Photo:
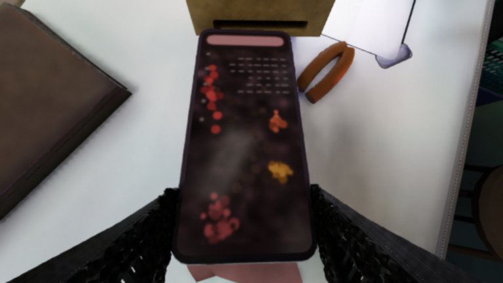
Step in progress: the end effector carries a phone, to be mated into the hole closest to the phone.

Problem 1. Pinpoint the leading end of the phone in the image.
(245, 33)
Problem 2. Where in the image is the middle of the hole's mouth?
(260, 26)
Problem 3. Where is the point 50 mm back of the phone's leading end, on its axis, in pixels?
(245, 81)
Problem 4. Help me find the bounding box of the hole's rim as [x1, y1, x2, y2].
[213, 19, 307, 32]
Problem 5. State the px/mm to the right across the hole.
1.2
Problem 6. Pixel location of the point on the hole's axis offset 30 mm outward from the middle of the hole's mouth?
(261, 53)
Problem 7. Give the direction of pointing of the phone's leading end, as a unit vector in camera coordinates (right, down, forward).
[-0.01, -0.94, 0.35]
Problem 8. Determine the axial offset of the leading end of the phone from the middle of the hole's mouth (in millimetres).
2 mm
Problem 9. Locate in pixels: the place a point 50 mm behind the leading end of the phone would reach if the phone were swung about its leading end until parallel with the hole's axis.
(245, 81)
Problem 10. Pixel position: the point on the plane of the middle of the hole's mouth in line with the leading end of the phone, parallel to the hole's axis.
(245, 31)
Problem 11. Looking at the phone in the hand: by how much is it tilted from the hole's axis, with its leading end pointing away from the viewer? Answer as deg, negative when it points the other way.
0
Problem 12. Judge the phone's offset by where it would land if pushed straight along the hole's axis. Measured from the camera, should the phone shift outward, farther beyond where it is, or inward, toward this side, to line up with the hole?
Inward
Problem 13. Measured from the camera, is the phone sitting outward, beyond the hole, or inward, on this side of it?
Outward
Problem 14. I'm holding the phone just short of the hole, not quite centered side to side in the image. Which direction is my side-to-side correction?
Rightward.
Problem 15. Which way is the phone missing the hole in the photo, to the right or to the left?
It's missing it to the left.
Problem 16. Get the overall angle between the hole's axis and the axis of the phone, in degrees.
0°
